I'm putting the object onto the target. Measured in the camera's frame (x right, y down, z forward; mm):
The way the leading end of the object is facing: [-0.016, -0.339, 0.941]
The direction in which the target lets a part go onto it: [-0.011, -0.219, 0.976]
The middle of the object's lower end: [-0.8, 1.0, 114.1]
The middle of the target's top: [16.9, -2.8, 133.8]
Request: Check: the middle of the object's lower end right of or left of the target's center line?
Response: Left
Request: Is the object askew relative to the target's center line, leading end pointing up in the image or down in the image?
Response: Up
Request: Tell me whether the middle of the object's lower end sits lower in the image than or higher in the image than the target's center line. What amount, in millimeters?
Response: Higher, 0.6 mm
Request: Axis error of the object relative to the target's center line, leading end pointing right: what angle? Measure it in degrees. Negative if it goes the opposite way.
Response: -0.3
